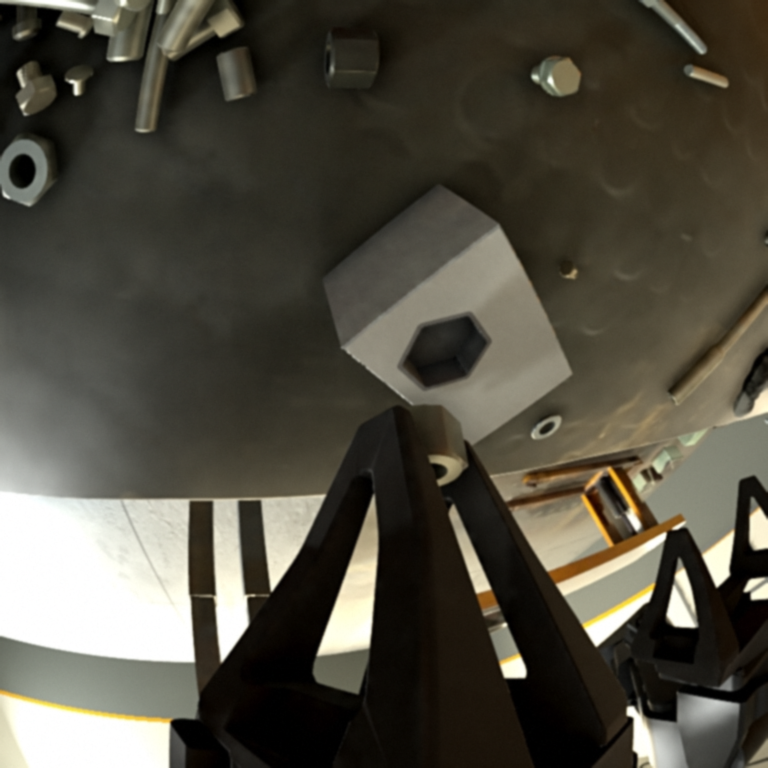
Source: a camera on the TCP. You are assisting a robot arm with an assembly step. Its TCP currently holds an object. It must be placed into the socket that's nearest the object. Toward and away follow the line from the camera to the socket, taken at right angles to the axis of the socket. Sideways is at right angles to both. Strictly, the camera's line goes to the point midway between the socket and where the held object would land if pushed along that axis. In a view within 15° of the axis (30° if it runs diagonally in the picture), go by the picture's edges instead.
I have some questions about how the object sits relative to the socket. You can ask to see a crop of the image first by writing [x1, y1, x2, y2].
[260, 290, 510, 540]
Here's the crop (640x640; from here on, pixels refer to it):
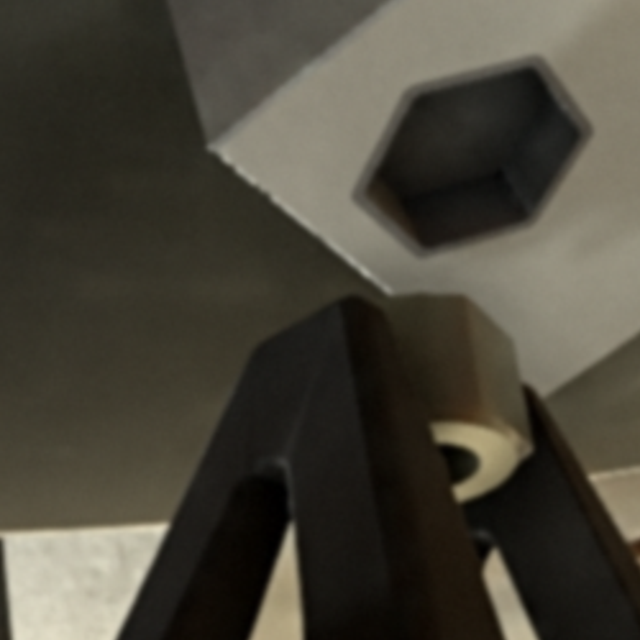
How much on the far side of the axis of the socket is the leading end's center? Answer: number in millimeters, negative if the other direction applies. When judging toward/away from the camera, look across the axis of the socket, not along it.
10.9
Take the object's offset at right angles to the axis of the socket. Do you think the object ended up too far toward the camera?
No
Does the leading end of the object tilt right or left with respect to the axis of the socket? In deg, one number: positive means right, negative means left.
14
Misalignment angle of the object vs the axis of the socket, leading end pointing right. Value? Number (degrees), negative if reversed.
14
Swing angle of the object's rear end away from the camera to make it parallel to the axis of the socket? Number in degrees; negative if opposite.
-1
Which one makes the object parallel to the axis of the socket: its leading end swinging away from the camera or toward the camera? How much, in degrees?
away, 1 degree
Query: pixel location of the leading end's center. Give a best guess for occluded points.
(410, 345)
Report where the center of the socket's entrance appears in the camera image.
(476, 162)
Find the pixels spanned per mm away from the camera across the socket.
7.7
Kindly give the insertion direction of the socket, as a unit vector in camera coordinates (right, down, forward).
[-0.25, -0.67, 0.70]
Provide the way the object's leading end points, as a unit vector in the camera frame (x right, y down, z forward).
[-0.04, -0.76, 0.64]
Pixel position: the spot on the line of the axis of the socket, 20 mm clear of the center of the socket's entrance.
(569, 320)
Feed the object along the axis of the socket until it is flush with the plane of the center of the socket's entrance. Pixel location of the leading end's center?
(388, 293)
